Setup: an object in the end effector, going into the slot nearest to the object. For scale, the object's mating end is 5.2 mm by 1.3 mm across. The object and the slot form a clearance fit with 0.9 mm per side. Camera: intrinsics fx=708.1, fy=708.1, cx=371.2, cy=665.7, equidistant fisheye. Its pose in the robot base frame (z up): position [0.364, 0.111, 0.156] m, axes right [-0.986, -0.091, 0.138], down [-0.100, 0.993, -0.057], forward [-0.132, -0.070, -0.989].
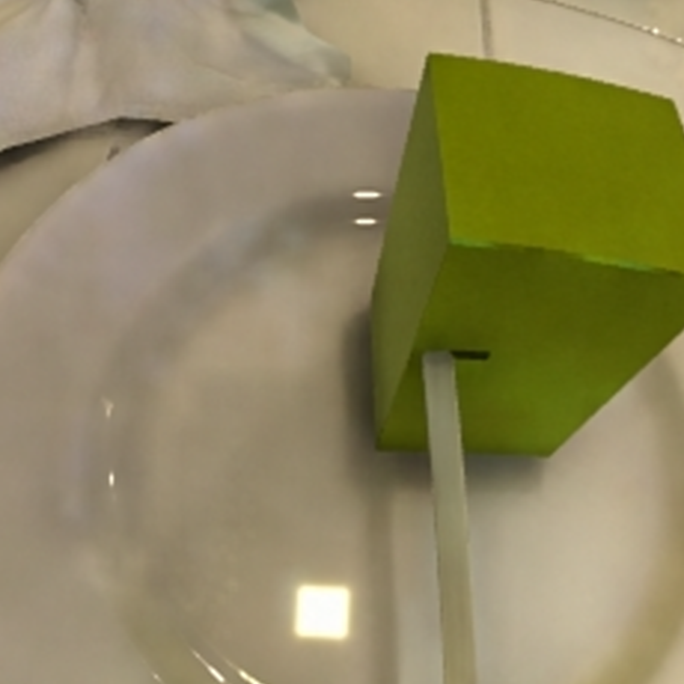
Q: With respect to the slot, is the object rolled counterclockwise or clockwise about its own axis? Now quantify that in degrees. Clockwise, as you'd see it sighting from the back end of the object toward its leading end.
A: Unclear from this view: somewhere between 14.0° counterclockwise and 56.0° counterclockwise. I'd look again from closer, or from another side.
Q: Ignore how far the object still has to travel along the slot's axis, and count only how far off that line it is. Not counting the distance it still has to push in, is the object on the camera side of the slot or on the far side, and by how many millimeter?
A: On the camera side, 3.7 mm.
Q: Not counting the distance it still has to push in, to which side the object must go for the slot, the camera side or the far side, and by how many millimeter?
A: To the far side, 3.7 mm.
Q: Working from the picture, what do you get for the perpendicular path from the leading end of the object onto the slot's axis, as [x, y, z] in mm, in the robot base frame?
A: [-5.8, -0.7, -2.1]
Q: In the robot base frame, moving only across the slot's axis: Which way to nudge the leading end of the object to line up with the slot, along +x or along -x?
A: -x
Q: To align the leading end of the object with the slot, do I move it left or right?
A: right
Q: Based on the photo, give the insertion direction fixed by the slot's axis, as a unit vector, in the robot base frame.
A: [0.12, -0.99, 0.00]
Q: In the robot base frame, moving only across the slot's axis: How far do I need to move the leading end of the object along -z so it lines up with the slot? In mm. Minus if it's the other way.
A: +2.1
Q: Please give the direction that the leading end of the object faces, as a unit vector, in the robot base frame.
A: [0.13, -0.99, 0.01]
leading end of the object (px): (437, 353)
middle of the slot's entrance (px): (468, 355)
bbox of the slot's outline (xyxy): [445, 349, 491, 360]
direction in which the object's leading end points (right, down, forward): [-0.04, -1.00, 0.04]
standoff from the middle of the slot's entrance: 1.3 mm
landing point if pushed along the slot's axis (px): (436, 346)
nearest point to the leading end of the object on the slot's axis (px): (469, 361)
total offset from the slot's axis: 6.2 mm
